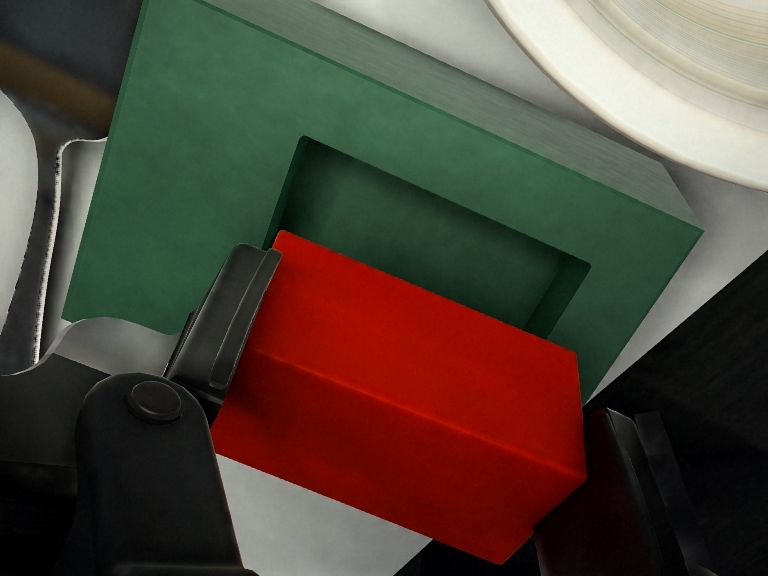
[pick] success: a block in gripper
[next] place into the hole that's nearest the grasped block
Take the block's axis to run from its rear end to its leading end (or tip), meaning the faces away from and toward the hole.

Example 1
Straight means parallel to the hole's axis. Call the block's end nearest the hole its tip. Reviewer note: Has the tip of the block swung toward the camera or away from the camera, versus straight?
The tip has swung 12° toward the camera.
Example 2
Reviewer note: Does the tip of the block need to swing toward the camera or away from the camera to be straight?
The tip needs to swing 12° away from the camera.
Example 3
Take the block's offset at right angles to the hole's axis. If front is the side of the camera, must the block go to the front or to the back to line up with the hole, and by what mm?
To the front, 8 mm.
